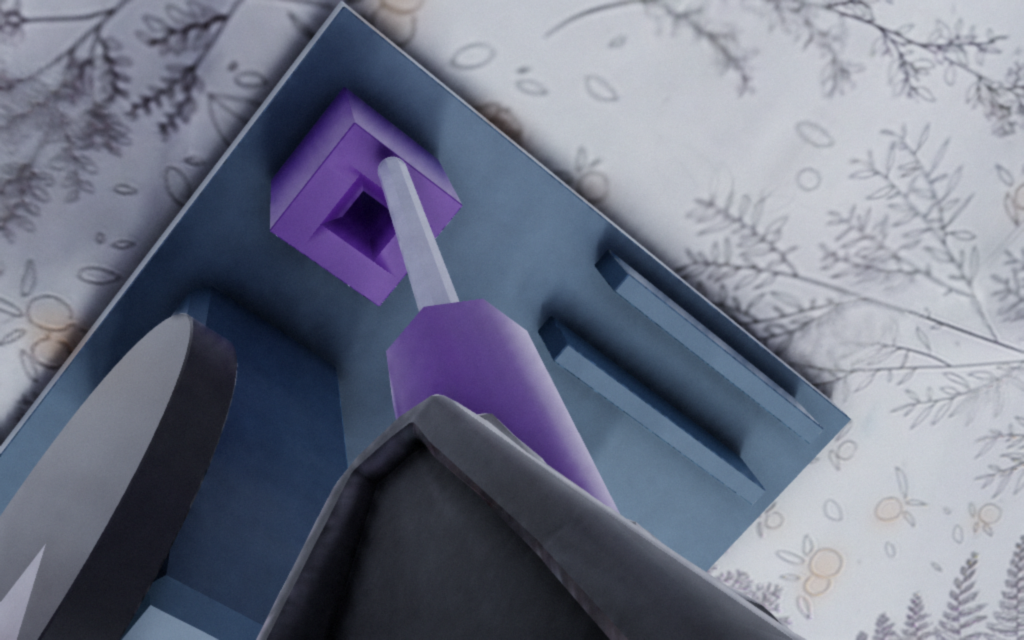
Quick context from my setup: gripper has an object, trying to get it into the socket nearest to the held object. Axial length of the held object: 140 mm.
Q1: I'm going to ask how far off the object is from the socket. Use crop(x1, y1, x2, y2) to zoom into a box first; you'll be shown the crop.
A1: crop(200, 30, 500, 330)
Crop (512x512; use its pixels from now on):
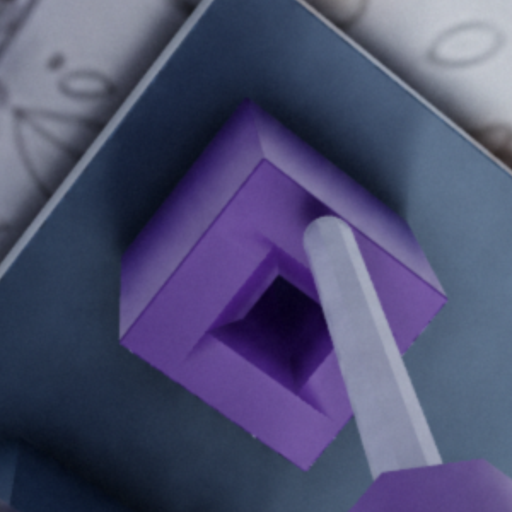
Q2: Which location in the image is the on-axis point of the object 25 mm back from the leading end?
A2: (350, 304)
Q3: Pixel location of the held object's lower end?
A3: (326, 234)
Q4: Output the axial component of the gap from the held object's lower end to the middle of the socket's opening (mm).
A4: 2.7
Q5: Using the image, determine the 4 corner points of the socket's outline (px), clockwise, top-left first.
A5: (276, 251), (357, 311), (294, 388), (213, 330)
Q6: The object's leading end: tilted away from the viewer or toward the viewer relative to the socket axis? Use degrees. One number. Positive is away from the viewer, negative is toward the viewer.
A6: -0.7
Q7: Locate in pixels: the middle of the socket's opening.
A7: (285, 320)
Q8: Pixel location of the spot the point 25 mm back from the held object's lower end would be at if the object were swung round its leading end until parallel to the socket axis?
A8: (350, 301)
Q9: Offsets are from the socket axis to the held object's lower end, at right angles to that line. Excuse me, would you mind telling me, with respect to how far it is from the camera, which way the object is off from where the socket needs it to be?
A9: Too near the camera
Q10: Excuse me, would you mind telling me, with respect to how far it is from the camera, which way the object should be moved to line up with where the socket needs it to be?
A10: Farther from the camera
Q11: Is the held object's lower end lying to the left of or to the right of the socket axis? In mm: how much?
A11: 6.9 mm right
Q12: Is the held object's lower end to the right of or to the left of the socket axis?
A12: right
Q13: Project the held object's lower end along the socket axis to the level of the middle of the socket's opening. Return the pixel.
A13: (324, 228)
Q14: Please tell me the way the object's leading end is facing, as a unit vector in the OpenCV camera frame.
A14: [-0.19, -0.39, 0.90]
